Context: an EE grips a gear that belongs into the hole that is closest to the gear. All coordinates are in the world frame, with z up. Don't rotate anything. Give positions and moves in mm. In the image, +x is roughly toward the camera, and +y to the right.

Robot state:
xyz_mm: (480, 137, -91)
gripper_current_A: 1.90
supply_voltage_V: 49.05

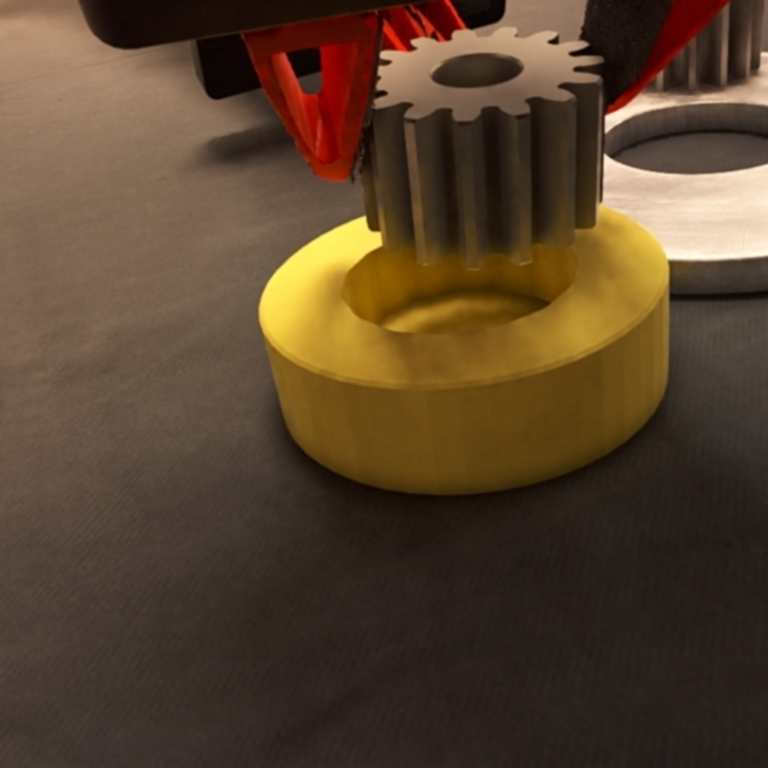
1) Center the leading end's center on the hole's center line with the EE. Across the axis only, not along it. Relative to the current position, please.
(5, -6, 0)
